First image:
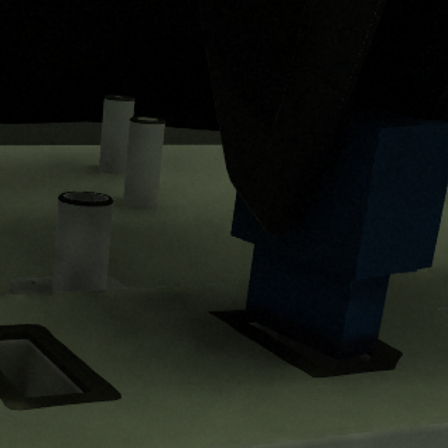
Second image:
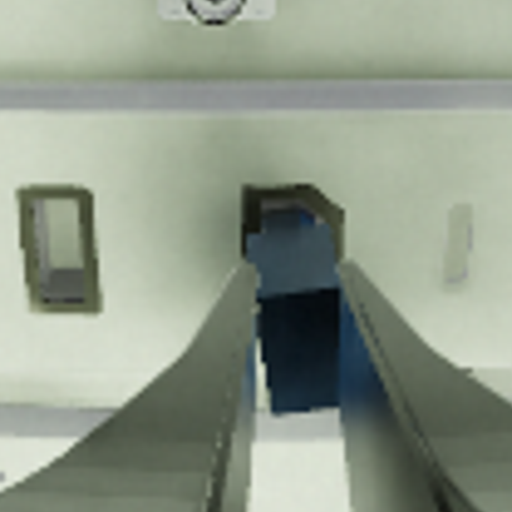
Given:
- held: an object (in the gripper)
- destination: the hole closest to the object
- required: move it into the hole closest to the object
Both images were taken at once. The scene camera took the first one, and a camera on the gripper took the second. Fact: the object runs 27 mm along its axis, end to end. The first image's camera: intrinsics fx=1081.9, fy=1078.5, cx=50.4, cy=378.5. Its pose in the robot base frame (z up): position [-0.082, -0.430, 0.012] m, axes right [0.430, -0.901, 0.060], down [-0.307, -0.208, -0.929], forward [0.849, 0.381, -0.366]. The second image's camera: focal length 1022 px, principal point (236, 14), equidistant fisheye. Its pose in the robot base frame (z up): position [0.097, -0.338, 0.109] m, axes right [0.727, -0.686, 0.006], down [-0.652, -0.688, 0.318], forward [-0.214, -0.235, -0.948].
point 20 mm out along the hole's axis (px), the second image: (299, 324)
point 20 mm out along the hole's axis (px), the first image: (337, 174)
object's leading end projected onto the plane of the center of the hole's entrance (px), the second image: (293, 250)
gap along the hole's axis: 0 mm
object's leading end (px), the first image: (313, 333)
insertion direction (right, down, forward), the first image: [-0.06, 0.93, 0.37]
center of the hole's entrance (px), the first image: (312, 337)
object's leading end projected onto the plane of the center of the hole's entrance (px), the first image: (312, 336)
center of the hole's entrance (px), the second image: (291, 251)
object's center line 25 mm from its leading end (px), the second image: (302, 346)
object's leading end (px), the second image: (293, 251)
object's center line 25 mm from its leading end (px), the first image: (344, 126)
